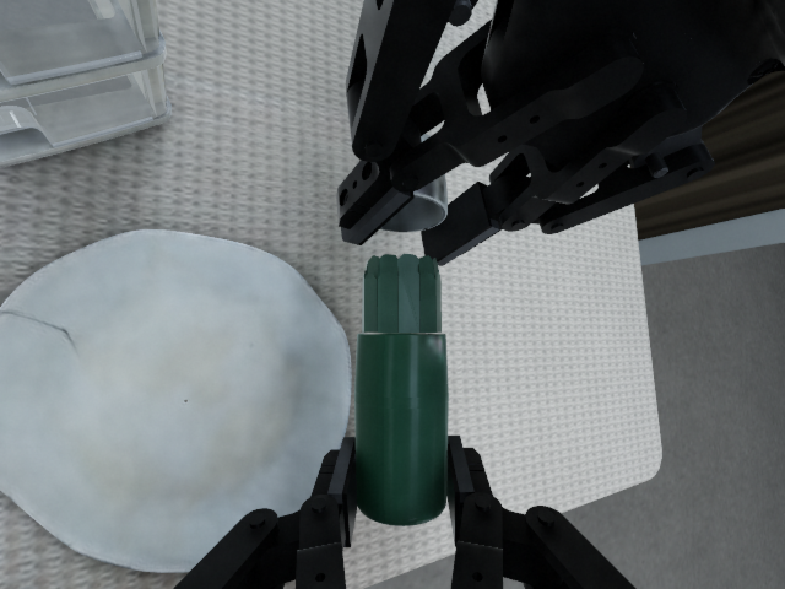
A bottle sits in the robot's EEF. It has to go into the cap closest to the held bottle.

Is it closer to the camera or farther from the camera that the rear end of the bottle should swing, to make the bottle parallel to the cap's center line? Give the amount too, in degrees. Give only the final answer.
Closer, 10°
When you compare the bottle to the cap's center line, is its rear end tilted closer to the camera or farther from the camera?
Farther
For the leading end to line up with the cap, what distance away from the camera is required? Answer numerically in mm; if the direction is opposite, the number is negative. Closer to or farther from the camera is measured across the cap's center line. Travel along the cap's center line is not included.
-2.0
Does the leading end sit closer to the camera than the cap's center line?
No
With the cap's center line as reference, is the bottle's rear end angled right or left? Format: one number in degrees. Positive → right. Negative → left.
1
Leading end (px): [401, 259]
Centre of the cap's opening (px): [402, 215]
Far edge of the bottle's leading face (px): [401, 264]
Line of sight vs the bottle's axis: 80°
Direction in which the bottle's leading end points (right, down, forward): [0.00, -1.00, 0.08]
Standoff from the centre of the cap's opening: 19.4 mm
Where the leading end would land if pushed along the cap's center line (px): [401, 217]
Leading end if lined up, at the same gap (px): [402, 257]
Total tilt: 10°
